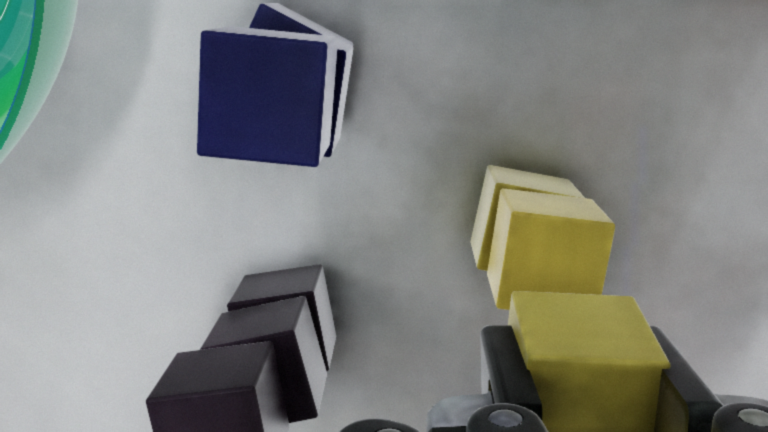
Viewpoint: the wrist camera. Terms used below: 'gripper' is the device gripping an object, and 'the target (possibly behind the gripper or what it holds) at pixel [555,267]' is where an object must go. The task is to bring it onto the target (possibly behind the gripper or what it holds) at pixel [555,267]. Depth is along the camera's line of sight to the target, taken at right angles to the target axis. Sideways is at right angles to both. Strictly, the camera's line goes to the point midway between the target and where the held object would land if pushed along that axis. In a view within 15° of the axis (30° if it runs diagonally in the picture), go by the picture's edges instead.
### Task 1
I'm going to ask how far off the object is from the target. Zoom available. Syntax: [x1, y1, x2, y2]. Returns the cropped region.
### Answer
[350, 62, 720, 432]
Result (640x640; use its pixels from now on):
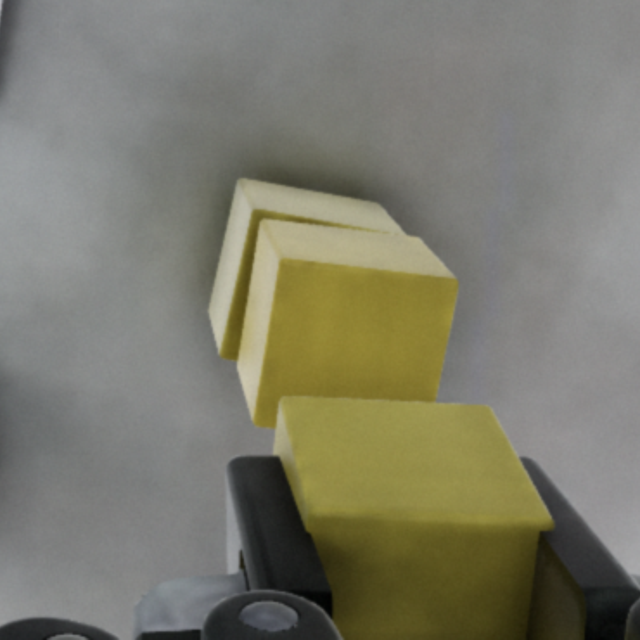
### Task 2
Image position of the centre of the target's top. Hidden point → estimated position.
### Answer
(355, 355)
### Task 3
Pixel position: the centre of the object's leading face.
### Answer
(371, 489)
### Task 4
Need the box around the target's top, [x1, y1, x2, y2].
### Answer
[251, 257, 462, 450]
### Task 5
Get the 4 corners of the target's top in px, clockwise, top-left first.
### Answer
(279, 257), (462, 279), (428, 450), (251, 428)
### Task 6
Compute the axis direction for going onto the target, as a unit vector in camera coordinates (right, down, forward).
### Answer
[0.03, -0.26, 0.96]
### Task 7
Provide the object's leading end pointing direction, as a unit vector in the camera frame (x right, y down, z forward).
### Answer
[0.02, -0.39, 0.92]
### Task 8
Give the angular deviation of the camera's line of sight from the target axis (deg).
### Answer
21.5 degrees
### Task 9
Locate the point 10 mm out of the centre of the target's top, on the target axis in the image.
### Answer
(368, 379)
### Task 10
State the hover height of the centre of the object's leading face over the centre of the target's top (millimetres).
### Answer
28.1 mm
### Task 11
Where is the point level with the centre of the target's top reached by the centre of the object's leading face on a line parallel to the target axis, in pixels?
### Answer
(334, 406)
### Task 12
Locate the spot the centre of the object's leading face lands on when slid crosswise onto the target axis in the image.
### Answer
(396, 430)
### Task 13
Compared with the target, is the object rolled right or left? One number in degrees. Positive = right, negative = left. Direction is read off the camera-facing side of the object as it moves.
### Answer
-4.1
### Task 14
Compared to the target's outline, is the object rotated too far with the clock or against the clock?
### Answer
against
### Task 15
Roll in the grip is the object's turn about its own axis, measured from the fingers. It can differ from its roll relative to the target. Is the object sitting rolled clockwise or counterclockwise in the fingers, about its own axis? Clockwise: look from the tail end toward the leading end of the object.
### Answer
Clockwise
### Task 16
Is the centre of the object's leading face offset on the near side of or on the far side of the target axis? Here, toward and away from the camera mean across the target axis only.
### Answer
Far side
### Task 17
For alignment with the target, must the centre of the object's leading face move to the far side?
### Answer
No
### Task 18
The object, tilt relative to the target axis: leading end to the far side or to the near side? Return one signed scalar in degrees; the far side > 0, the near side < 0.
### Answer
-7.1
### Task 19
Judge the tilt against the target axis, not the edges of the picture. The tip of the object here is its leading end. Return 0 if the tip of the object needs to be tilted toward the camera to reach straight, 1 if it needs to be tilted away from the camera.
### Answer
1
